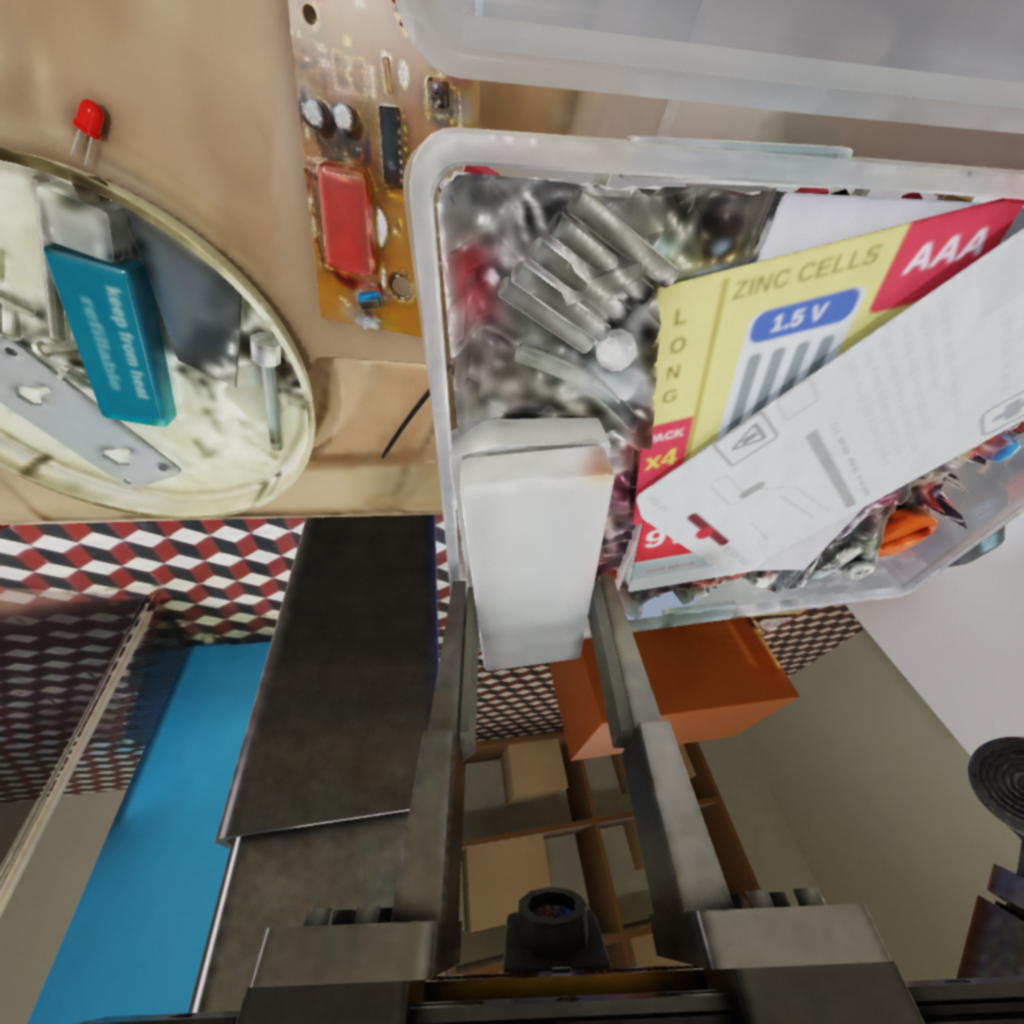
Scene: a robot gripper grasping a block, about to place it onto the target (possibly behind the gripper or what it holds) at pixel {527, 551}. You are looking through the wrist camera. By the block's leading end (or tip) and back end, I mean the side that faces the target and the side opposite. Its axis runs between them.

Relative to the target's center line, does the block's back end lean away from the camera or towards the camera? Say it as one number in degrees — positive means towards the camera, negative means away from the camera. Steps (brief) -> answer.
Leading end at (531, 566)
10 mm back along its center line: (537, 593)
If it were straight, that would be at (537, 594)
The difference has a component of 1.4 px towards the camera
At about 1.82 px/mm, that's 1.4 / 1.82 = 0.8 mm
Its back end leans asin(0.8 / 10) = 5° that way, so its leading end points away from the camera
Answer: 5

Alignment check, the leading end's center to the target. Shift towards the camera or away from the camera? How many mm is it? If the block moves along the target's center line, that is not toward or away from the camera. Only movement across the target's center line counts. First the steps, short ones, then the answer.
Leading end at (531, 566), target at (527, 551)
Gap along the axis ≈ 6.2 mm
Pushed straight on, it lands at (527, 551)
Its miss has a component of 0.0 px towards the camera
Scale that way ≈ 1.91 px/mm
Offset = 0.0 / 1.91 = 0.0 mm
Answer: 0.0 mm

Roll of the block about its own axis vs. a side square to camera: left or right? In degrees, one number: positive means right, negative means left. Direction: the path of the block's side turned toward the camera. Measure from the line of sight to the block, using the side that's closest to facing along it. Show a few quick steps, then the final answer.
Across its leading end, its midline runs from (474, 573) to (587, 560)
Square to the camera, that would run from (475, 578) to (587, 554)
So it's rolled about 9° right
Answer: 9

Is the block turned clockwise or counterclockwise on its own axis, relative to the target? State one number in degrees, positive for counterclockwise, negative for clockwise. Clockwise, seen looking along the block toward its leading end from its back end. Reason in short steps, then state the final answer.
Across its leading end, its midline runs from (474, 573) to (587, 560)
Matched to the target, that would run from (474, 572) to (587, 560)
So it's rolled about 1° counterclockwise
Answer: 1
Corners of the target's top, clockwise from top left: (446, 451), (615, 436), (575, 610), (471, 625)
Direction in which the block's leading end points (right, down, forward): [-0.13, -0.66, 0.74]
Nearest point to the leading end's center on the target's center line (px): (531, 566)
